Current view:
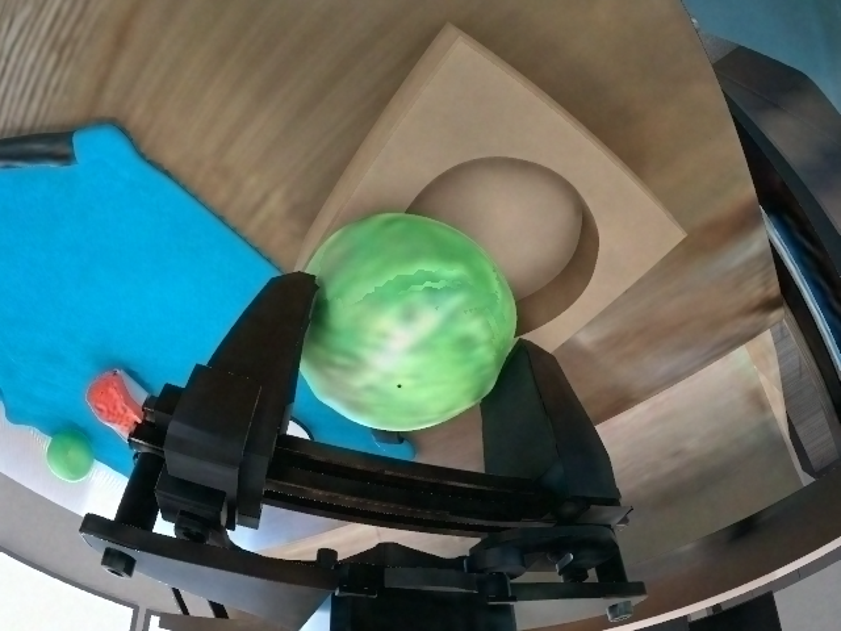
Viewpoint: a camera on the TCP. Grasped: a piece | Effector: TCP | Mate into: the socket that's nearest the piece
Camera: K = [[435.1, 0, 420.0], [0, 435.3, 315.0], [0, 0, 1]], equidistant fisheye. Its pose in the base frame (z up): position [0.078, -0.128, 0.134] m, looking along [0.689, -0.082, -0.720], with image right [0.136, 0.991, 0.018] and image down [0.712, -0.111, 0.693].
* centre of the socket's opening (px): [494, 263]
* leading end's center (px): [401, 319]
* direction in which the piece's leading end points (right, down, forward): [-0.04, -0.57, 0.82]
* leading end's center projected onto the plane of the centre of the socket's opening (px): [402, 293]
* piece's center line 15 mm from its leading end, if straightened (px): [400, 360]

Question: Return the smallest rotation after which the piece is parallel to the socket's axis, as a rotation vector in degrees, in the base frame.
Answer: [2, 9, 0]

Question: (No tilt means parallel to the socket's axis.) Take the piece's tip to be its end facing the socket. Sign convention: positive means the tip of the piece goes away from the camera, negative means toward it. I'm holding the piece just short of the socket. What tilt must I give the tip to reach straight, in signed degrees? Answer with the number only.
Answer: -9

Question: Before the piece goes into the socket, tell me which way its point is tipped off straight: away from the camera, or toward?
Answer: Away

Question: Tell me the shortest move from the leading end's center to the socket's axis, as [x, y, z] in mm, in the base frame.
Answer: [-7.2, 28.1, 0.0]

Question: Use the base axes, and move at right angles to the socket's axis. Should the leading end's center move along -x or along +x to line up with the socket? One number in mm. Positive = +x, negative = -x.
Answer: -7

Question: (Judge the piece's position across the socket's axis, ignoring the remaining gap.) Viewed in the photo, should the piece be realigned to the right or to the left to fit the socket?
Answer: Right

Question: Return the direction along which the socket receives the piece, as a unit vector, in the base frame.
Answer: [0.00, 0.00, -1.00]

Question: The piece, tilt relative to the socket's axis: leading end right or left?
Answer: left

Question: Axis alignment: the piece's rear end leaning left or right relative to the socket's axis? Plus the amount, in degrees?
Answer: 2° right

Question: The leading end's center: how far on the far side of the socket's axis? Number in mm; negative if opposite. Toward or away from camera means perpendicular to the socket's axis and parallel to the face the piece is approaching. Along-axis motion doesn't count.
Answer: 8

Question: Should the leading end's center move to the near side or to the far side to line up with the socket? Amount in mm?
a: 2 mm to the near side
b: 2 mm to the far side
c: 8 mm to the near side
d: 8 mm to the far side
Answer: c
